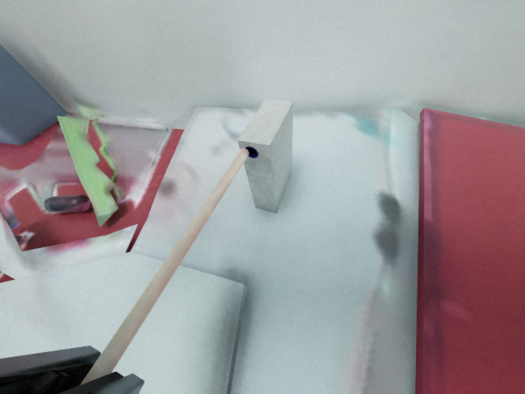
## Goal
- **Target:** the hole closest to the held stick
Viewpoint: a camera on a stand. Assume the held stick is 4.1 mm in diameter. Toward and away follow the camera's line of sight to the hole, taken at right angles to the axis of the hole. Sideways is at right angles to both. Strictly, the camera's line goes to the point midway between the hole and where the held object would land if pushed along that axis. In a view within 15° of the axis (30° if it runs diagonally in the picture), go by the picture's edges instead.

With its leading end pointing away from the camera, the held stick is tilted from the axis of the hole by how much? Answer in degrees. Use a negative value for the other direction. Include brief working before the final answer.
If it were straight, the held stick would be seen about 50° from end-on
It's seen about 50° from end-on
Its rear end leans 50 - 50 = 0°
Answer: 0
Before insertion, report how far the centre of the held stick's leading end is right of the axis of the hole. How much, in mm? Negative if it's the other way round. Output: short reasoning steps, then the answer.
Leading end at [245, 151], hole at [251, 152]
Gap along the axis ≈ 1.8 mm
Pushed straight in, it lands at [247, 148]
Its miss has a component of 5.7 px left
Scale that way ≈ 2.32 px/mm
Offset = 5.7 / 2.32 = 2.5 mm
Answer: -2.5
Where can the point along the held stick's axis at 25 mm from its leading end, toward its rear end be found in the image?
[216, 195]
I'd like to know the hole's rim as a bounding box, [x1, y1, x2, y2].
[245, 147, 257, 157]
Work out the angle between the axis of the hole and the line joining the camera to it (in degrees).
49
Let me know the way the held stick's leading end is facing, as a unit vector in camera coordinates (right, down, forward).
[0.37, -0.77, 0.51]
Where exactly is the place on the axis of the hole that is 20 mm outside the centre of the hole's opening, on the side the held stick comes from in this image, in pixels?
[230, 186]
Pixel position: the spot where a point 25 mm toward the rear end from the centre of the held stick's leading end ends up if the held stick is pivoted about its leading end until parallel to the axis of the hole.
[216, 196]
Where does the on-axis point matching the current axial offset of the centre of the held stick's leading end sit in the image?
[249, 155]
